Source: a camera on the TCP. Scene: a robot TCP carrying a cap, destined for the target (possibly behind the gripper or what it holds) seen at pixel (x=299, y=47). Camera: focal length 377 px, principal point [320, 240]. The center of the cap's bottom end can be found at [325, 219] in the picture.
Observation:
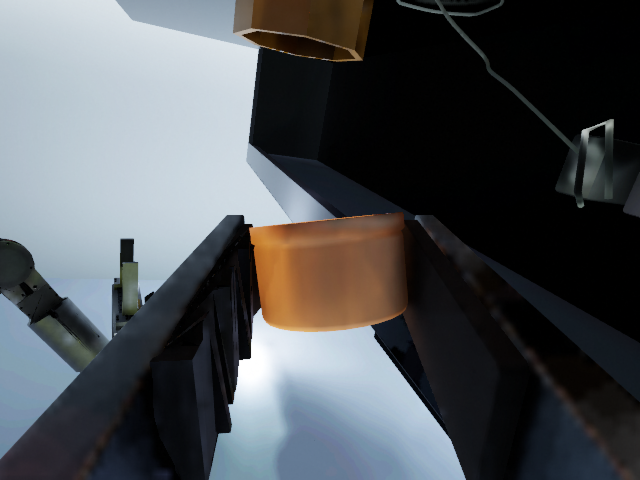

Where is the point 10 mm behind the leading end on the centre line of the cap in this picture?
[330, 268]
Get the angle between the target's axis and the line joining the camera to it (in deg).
82
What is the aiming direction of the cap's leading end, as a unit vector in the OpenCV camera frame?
[-0.10, -0.99, -0.06]
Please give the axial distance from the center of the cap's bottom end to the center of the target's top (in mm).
31.4
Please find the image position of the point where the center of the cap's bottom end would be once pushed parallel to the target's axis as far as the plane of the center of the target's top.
[356, 51]
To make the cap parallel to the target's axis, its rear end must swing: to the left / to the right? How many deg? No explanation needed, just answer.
15° left
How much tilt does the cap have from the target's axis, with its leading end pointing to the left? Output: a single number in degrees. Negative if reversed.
15
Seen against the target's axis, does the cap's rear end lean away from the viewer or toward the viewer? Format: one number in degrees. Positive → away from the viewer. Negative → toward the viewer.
-16
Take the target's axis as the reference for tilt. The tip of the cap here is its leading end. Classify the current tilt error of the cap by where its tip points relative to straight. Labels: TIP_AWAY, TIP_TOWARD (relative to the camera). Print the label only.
TIP_AWAY
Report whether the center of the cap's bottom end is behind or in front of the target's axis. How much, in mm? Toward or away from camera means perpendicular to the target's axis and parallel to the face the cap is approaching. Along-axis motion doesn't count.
8.1 mm in front
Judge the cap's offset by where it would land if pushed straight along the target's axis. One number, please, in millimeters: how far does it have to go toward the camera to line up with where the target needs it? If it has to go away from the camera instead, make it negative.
-8.1 mm
